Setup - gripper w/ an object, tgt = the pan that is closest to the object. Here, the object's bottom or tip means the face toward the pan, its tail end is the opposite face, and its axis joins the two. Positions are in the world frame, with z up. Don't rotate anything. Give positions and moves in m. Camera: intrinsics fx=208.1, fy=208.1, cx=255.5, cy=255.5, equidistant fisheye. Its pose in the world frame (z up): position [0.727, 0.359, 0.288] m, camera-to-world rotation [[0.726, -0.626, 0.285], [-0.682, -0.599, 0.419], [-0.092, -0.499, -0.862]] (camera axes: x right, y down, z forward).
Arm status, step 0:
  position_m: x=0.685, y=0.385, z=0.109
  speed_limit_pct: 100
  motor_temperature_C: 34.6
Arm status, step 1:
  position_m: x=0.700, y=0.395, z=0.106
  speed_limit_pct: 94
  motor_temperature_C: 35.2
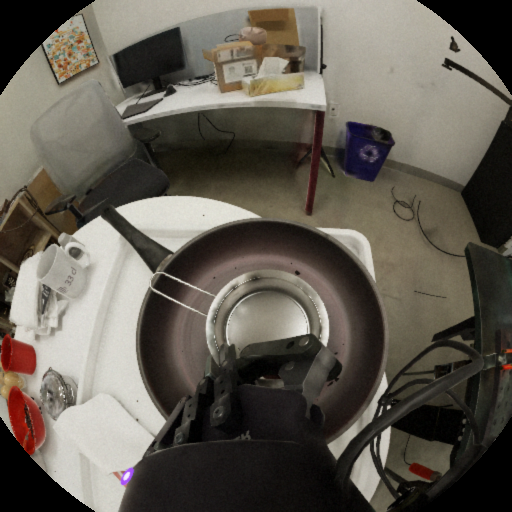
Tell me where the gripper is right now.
x=0.700, y=0.395, z=0.106
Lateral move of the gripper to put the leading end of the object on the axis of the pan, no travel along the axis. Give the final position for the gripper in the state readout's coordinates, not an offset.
x=0.696, y=0.410, z=0.106
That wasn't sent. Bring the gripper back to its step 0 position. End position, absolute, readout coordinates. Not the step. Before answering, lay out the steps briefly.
Now at x=0.700, y=0.395, z=0.106
Move by x=-0.015, y=-0.010, z=0.003
x: 0.700 - 0.015 = 0.685
y: 0.395 - 0.010 = 0.385
z: 0.106 + 0.003 = 0.109
Answer: x=0.685, y=0.385, z=0.109
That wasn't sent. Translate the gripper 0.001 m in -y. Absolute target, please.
x=0.700, y=0.394, z=0.106
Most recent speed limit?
94%
